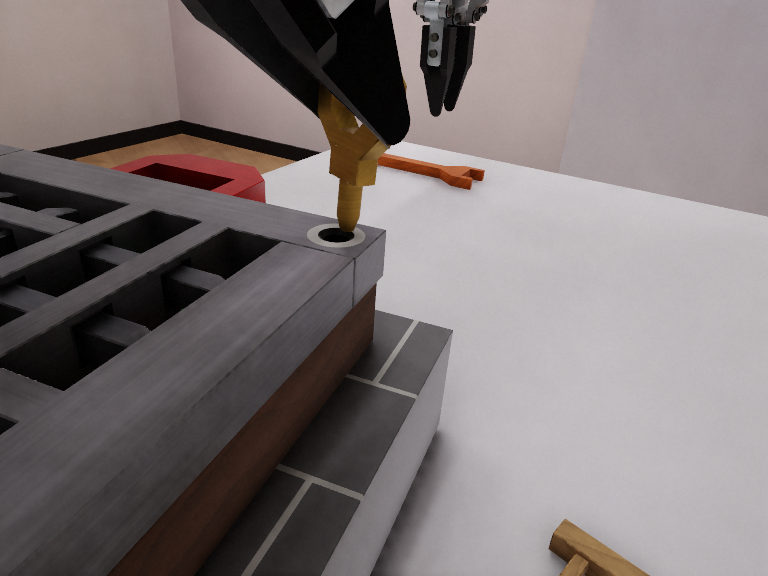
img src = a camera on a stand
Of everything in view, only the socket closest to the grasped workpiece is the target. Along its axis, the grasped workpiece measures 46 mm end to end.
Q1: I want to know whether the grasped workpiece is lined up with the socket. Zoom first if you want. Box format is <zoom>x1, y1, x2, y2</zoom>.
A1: <zoom>240, 110, 430, 300</zoom>
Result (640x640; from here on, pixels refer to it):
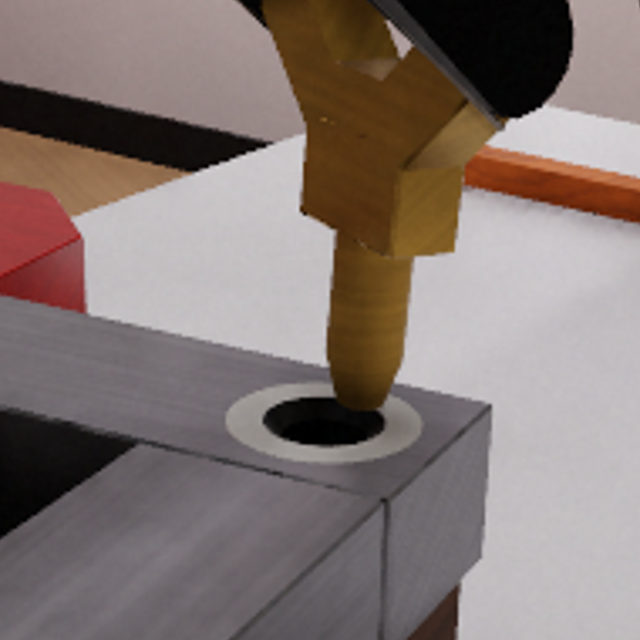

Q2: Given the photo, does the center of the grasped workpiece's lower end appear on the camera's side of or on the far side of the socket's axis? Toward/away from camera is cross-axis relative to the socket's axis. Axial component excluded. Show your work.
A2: Bottom at [359, 403], socket at [324, 421]
Gap along the axis ≈ 0.8 mm
Pushed straight in, it lands at [359, 412]
Its miss has a component of 9.9 px away from the camera
Scale that way ≈ 5.24 px/mm
Offset = 9.9 / 5.24 = 1.9 mm
Answer: far side

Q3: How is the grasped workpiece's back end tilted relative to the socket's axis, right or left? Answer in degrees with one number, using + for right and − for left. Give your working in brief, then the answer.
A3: Bottom at [359, 403]
20 mm back along its center line: [384, 146]
If it were straight, that would be at [369, 147]
The difference has a component of 15.3 px right
At about 13.88 px/mm, that's 15.3 / 13.88 = 1.1 mm
Its back end leans asin(1.1 / 20) = 3° that way, so its bottom points left
Answer: 3

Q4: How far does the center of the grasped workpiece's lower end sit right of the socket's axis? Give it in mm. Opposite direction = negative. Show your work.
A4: Bottom at [359, 403], socket at [324, 421]
Gap along the axis ≈ 0.8 mm
Pushed straight in, it lands at [359, 412]
Its miss has a component of 34.9 px right
Scale that way ≈ 13.06 px/mm
Offset = 34.9 / 13.06 = 2.7 mm
Answer: 2.7
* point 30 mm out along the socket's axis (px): [334, 20]
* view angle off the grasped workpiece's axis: 69 degrees
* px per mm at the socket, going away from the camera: 5.3
